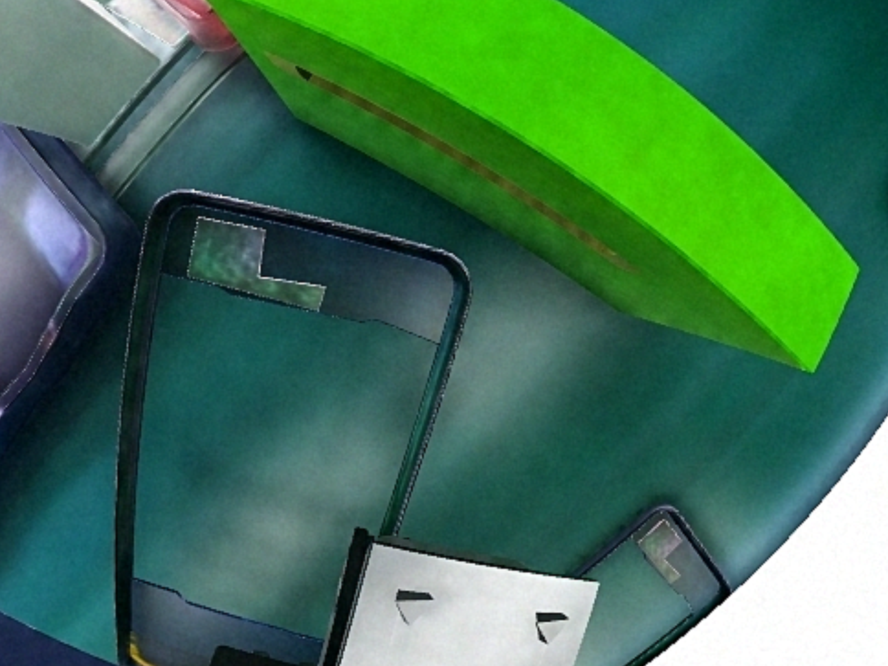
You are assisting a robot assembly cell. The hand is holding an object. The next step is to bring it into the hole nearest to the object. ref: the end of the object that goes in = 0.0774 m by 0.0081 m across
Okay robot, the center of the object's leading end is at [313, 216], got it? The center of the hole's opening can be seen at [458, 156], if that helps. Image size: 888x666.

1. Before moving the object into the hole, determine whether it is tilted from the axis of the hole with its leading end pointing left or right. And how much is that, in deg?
Left, 16 deg
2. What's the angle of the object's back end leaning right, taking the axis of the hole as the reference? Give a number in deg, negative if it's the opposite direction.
+16
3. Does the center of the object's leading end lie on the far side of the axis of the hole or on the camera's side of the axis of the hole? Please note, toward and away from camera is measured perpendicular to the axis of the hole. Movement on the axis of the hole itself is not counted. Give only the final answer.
Far side
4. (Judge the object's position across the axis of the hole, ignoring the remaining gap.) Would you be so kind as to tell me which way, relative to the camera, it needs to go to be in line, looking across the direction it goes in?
Toward the camera
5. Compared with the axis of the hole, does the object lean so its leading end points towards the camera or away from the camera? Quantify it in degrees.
Towards, 1 deg
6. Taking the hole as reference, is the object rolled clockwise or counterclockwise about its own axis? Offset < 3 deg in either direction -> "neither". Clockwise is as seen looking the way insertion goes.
neither
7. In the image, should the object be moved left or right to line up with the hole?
Right
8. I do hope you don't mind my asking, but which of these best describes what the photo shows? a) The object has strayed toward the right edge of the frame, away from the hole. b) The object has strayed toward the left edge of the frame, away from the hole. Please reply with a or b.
b
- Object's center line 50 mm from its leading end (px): [268, 419]
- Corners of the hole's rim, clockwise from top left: [293, 64], [616, 254], [600, 254], [301, 78]
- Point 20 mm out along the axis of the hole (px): [410, 236]
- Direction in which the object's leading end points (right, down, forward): [0.24, -0.94, -0.24]
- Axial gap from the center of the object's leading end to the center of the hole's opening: 26.3 mm
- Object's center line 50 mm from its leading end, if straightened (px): [216, 400]
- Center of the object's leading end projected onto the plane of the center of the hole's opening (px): [372, 117]
